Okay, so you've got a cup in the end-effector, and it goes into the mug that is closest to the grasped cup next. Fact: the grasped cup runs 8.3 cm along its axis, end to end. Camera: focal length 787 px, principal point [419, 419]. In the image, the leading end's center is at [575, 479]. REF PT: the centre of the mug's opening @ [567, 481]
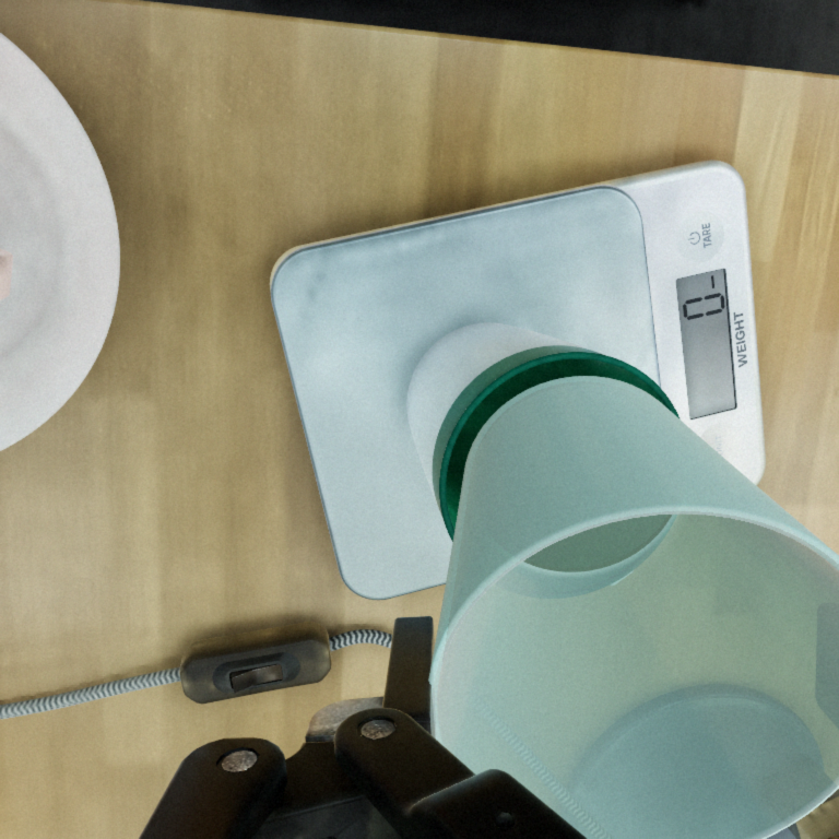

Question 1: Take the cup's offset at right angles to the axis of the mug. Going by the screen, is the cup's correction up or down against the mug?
The correction is down on the screen.
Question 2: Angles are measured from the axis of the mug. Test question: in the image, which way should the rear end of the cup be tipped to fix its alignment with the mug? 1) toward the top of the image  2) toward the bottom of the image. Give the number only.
1
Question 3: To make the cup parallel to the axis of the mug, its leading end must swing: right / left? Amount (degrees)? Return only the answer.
left, 11 degrees
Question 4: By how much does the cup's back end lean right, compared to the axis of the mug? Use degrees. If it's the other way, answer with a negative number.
-11
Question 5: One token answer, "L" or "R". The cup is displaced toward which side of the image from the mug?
L
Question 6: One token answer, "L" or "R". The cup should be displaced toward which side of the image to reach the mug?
R
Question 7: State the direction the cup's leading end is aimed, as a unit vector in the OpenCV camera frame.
[0.02, -0.39, 0.92]
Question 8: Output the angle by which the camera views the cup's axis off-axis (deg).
29 degrees
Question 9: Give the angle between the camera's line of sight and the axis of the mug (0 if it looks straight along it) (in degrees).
28 degrees
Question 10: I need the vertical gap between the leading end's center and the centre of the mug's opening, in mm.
17 mm
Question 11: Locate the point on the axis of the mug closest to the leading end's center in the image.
[589, 502]
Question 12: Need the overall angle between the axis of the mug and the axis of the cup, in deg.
13 degrees
